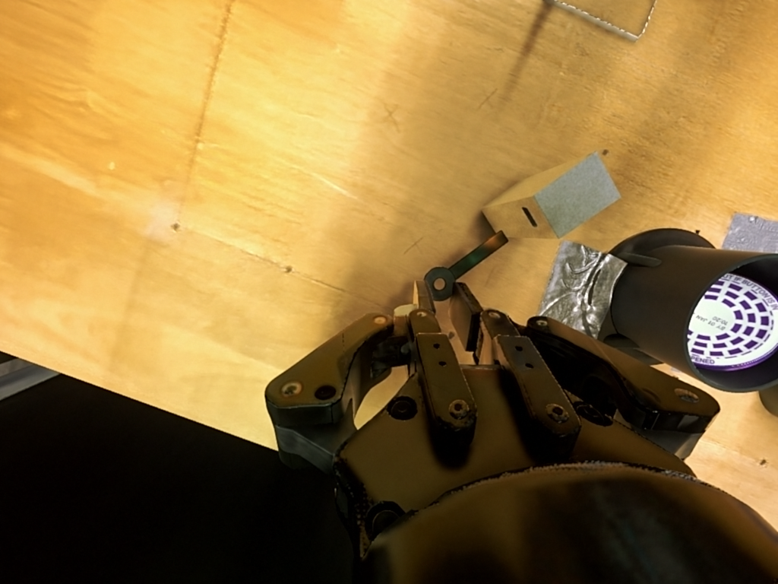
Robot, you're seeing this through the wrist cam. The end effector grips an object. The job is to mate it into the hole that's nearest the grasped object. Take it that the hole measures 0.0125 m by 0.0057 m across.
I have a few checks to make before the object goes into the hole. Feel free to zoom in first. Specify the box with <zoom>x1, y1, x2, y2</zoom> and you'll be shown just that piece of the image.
<zoom>450, 170, 560, 280</zoom>
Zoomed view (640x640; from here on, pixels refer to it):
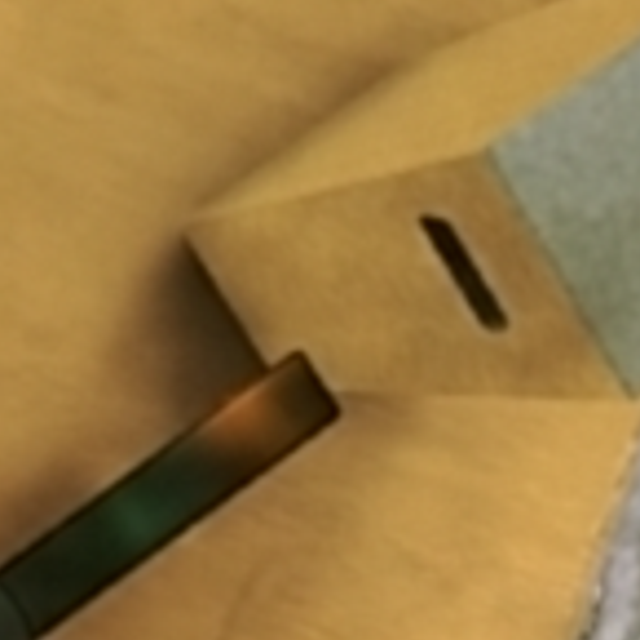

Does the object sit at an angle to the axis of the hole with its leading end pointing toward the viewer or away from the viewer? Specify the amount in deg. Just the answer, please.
Away, 2 deg

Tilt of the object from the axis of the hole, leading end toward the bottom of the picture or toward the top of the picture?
Up

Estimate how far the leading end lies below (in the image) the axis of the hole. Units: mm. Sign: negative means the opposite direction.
0.6

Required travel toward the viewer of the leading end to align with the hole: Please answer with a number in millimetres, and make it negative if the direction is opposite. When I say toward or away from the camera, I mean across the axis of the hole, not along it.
9.8

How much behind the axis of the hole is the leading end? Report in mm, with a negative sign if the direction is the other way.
9.8
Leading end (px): (323, 380)
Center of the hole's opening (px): (464, 273)
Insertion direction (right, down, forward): [0.81, -0.57, -0.11]
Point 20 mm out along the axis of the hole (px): (274, 406)
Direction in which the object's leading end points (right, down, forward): [0.80, -0.60, -0.07]
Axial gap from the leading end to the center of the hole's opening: 12.2 mm
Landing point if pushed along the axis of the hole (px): (433, 303)
